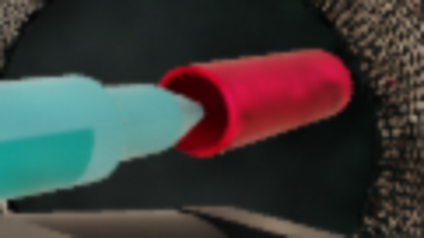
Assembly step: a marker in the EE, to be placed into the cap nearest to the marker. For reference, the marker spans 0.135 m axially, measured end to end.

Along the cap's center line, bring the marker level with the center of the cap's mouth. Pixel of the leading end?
[216, 107]
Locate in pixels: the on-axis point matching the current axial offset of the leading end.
[172, 115]
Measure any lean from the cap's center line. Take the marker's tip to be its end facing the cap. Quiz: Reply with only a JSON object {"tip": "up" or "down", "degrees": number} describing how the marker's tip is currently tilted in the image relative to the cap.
{"tip": "down", "degrees": 2}
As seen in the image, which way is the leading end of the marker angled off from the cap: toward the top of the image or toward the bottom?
bottom
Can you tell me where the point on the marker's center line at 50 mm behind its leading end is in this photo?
[19, 137]
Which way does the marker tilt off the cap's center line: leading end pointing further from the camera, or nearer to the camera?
further
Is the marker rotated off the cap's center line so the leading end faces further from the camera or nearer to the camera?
further
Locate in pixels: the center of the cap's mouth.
[192, 111]
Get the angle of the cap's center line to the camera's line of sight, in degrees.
35°
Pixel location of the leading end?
[196, 111]
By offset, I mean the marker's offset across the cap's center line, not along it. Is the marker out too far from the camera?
No
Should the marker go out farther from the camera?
Yes
